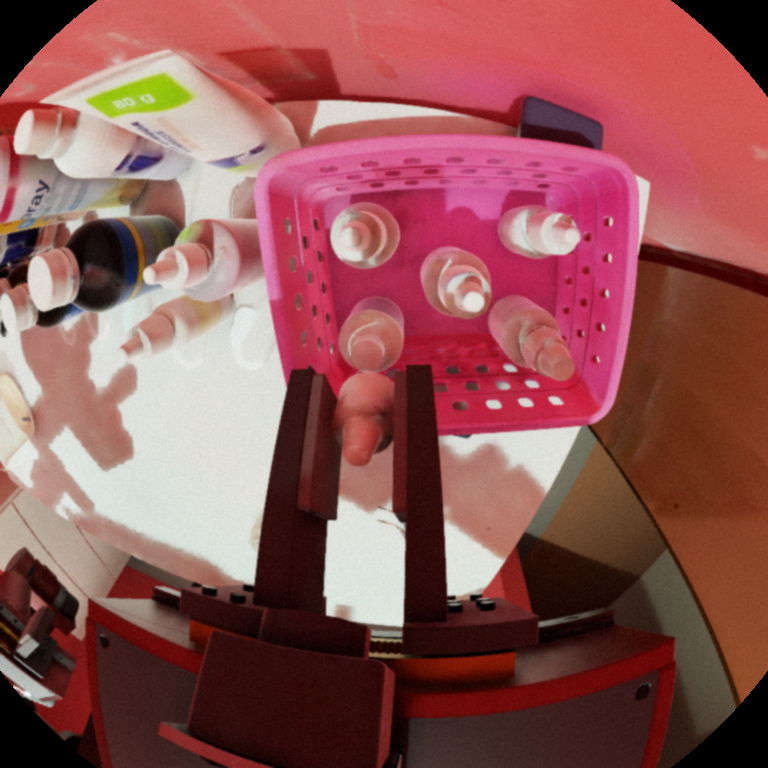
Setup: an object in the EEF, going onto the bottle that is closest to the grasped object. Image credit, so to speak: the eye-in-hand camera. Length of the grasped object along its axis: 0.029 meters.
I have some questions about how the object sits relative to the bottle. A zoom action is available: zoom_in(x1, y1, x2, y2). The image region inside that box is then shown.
zoom_in(300, 310, 490, 500)
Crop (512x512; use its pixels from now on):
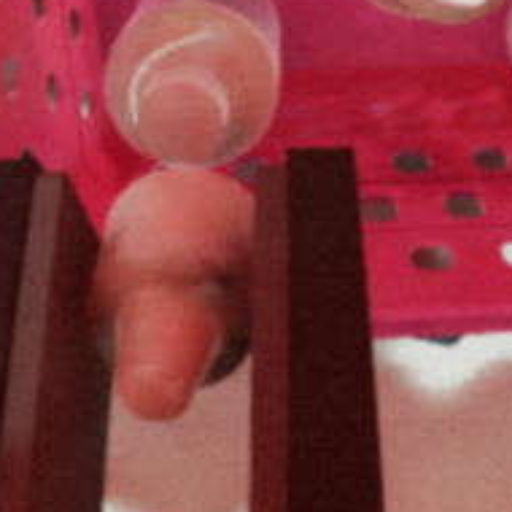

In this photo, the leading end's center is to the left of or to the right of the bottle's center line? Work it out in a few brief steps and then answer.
Leading end at (188, 240), bottle at (179, 124)
Gap along the axis ≈ 33.8 mm
Pushed straight on, it lands at (210, 132)
Its miss has a component of 31.8 px right
Scale that way ≈ 6.53 px/mm
Offset = 31.8 / 6.53 = 4.9 mm
Final answer: right

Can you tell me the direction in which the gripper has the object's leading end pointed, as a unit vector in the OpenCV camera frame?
[0.08, -0.46, 0.88]

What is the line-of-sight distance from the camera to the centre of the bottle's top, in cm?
13.7 cm

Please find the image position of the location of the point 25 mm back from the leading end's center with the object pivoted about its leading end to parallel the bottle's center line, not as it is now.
(162, 368)

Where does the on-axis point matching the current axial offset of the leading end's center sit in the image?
(148, 230)
